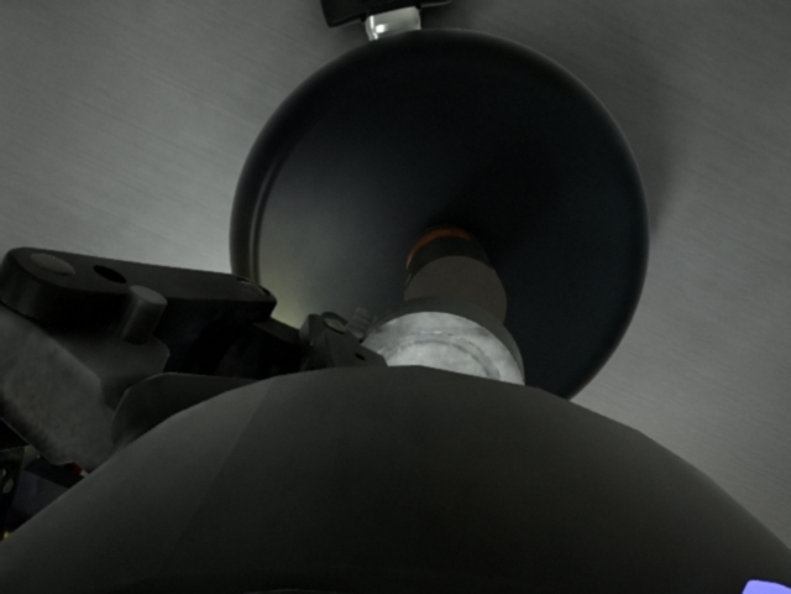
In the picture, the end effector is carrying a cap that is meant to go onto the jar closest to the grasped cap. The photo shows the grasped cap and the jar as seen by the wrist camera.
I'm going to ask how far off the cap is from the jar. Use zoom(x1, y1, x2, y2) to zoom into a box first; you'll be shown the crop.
zoom(310, 80, 750, 520)
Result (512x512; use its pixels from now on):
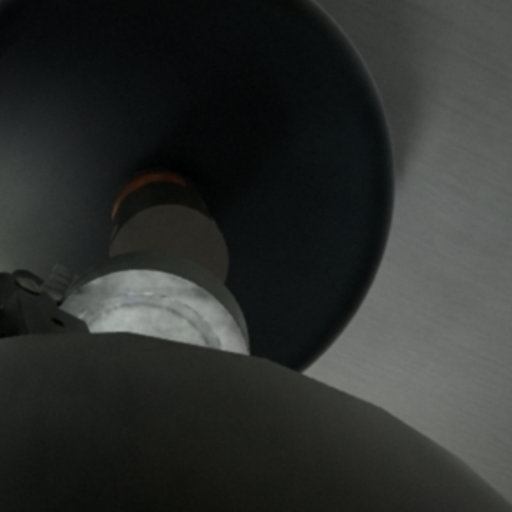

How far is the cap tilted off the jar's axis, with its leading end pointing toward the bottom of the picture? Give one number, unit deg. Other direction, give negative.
-2

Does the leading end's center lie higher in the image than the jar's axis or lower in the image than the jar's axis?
higher

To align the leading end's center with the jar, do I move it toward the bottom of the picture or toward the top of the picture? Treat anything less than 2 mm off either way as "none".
down

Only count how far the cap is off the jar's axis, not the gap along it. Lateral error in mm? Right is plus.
-9.0 mm

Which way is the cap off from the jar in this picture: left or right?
left
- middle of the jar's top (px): (168,263)
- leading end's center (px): (148,345)
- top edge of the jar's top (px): (169,203)
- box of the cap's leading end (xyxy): [52, 251, 248, 433]
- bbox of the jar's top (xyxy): [108, 204, 228, 320]
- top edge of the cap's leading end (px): (149,250)
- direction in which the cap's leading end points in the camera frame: [0.15, -0.28, 0.95]
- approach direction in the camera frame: [0.04, -0.25, 0.97]
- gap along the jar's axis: 100.6 mm
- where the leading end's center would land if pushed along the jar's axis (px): (142,233)
